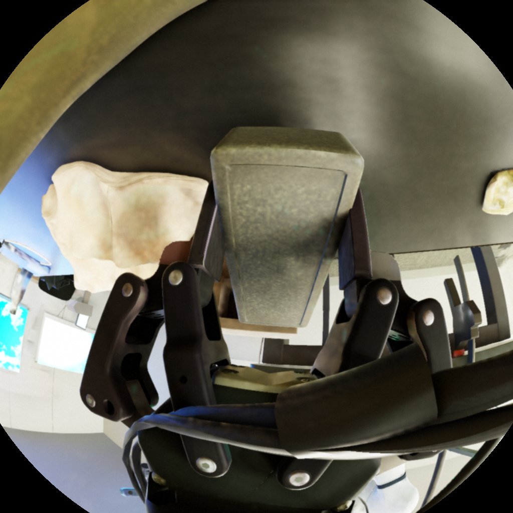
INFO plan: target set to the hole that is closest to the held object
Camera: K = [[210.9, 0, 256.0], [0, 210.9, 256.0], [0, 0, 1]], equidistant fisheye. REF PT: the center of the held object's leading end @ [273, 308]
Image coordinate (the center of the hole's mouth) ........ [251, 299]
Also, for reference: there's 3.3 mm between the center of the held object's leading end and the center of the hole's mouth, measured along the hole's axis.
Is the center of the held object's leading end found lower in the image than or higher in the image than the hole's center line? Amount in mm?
Lower, 8.3 mm
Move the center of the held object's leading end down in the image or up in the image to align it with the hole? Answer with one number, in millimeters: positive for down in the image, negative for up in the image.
-8.3
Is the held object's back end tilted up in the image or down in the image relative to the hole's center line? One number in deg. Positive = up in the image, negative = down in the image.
16
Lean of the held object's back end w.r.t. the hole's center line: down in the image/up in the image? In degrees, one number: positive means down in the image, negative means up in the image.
-16
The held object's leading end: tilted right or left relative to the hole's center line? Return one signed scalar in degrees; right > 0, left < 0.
-2
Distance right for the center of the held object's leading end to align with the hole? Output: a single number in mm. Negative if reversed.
-16.8
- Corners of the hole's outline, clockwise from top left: [222, 278], [285, 281], [284, 322], [216, 316]
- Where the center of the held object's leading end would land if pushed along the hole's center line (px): [273, 309]
